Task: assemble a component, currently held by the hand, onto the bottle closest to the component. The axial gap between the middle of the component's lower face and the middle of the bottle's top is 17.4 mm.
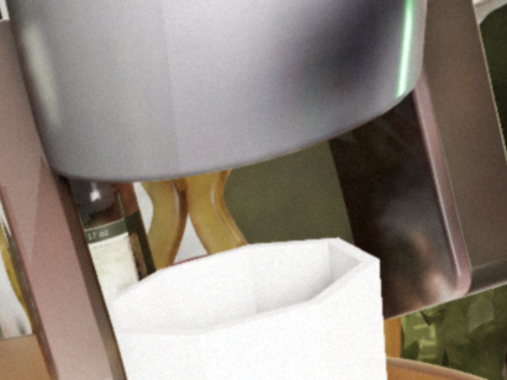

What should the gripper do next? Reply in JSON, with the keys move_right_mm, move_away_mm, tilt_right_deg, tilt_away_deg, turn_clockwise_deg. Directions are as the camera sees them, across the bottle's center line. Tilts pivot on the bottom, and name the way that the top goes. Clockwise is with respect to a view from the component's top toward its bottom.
{"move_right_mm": -1.6, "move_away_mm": 3.1, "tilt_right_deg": -4, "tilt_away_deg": 9, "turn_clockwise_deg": 0}
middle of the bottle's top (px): (227, 283)
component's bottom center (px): (217, 115)
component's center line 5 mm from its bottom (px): (212, 59)
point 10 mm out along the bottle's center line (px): (212, 192)
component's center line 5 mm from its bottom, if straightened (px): (209, 59)
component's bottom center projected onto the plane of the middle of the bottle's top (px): (243, 288)
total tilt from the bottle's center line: 10°
